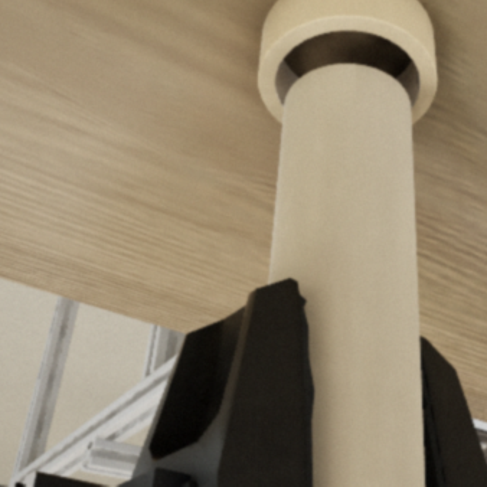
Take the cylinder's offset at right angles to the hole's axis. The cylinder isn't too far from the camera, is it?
Yes, it is.
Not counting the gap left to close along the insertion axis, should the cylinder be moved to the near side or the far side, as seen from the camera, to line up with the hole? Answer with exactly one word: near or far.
near
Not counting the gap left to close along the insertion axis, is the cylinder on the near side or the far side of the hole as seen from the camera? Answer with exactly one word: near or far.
far
